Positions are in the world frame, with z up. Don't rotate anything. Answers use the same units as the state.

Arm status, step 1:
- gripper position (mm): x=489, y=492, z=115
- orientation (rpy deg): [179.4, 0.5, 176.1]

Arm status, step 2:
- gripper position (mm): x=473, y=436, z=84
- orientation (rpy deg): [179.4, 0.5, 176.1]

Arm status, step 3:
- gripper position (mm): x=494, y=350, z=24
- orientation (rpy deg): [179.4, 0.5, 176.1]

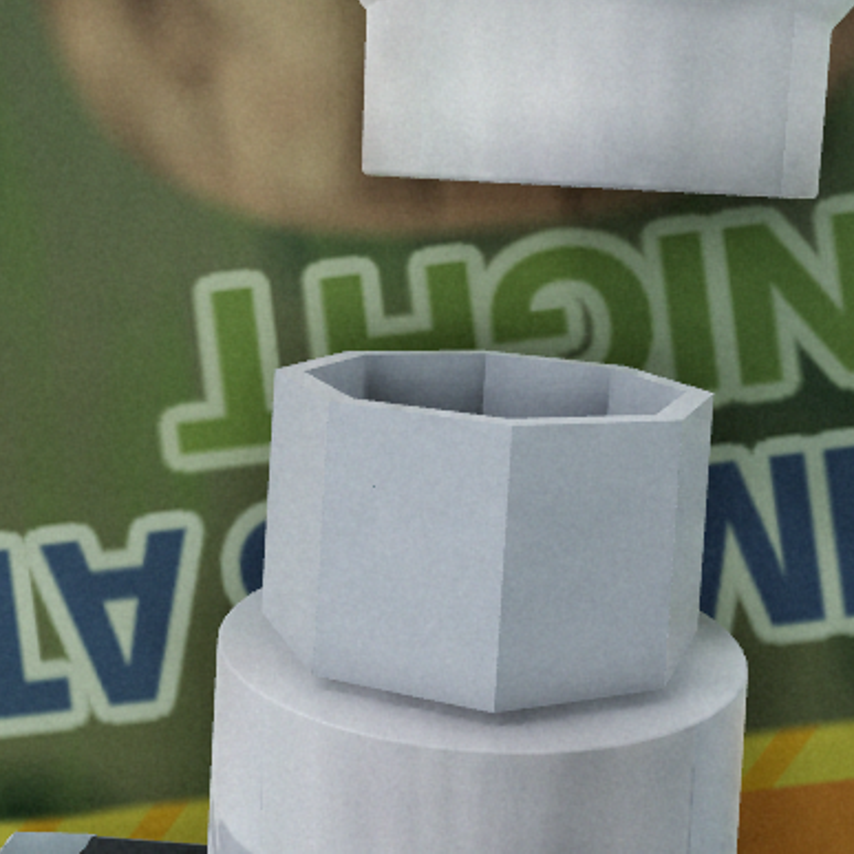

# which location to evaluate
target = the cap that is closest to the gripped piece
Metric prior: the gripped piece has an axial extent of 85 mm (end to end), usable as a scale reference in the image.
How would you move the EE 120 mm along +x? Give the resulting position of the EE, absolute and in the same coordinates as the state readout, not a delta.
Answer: x=614, y=350, z=24
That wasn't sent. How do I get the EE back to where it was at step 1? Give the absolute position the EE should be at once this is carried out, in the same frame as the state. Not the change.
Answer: x=489, y=492, z=115
